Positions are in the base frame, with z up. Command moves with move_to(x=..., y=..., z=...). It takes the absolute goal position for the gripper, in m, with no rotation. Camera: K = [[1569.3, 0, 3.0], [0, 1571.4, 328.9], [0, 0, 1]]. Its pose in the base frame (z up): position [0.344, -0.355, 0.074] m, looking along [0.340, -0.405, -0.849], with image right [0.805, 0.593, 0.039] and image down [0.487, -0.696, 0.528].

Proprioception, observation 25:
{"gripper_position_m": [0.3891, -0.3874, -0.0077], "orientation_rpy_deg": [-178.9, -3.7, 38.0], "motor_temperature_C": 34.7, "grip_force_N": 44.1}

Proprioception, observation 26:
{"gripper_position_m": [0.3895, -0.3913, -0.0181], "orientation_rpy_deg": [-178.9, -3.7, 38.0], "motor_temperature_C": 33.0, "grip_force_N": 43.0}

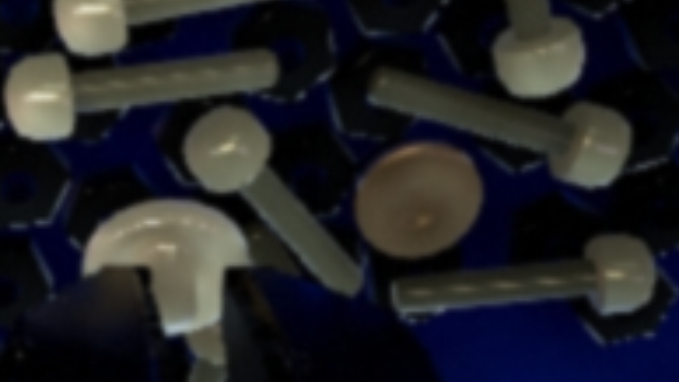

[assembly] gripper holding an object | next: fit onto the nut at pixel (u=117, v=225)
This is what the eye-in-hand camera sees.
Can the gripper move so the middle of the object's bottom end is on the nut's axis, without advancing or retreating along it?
move_to(x=0.3912, y=-0.3964, z=-0.0181)
